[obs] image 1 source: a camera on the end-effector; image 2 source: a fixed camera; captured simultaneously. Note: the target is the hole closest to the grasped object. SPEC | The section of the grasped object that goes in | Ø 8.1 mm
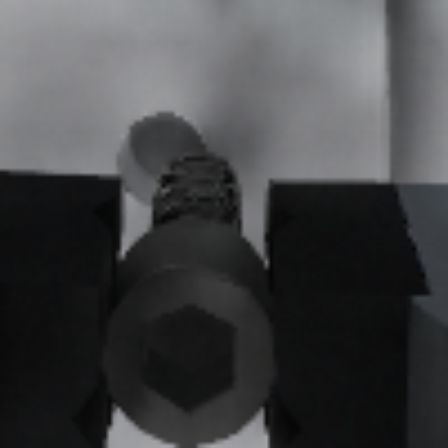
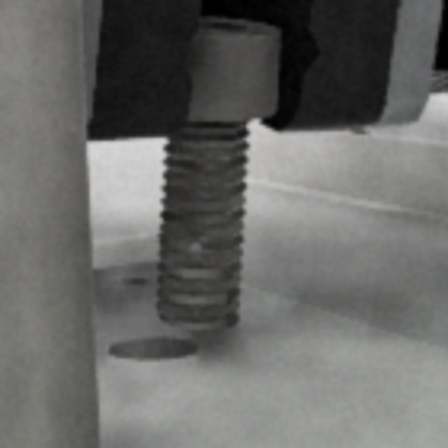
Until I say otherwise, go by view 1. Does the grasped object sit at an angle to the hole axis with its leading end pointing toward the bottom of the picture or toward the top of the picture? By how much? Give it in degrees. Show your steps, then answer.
Leading end at (197, 190)
20 mm back along its center line: (192, 296)
If it were straight, that would be at (183, 264)
The difference has a component of 32.7 px toward the bottom of the picture
At about 13.66 px/mm, that's 32.7 / 13.66 = 2.4 mm
Its rear end leans asin(2.4 / 20) = 7° that way, so its leading end points toward the top of the picture
Final answer: Up, 7°
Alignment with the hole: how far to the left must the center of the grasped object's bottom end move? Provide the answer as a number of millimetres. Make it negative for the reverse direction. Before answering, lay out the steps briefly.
Leading end at (197, 190), hole at (162, 159)
Gap along the axis ≈ 2.9 mm
Pushed straight in, it lands at (199, 182)
Its miss has a component of 37.0 px to the right
Scale that way ≈ 9.9 px/mm
Offset = 37.0 / 9.9 = 3.7 mm
Final answer: 3.7
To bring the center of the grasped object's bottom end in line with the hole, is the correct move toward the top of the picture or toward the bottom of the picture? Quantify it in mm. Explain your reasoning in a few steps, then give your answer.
Leading end at (197, 190), hole at (162, 159)
Gap along the axis ≈ 2.9 mm
Pushed straight in, it lands at (199, 182)
Its miss has a component of 21.9 px toward the bottom of the picture
Scale that way ≈ 10.52 px/mm
Offset = 21.9 / 10.52 = 2.1 mm
Final answer: Up, 2.1 mm
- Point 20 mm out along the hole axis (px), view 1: (140, 223)
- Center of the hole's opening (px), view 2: (153, 347)
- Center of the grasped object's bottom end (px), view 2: (196, 316)
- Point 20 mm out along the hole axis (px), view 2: (145, 142)
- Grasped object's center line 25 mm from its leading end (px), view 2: (210, 60)
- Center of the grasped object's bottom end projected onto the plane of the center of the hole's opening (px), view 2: (198, 346)
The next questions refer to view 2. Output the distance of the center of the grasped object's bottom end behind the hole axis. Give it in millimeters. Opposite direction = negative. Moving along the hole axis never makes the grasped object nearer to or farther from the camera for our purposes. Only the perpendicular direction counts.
-0.1
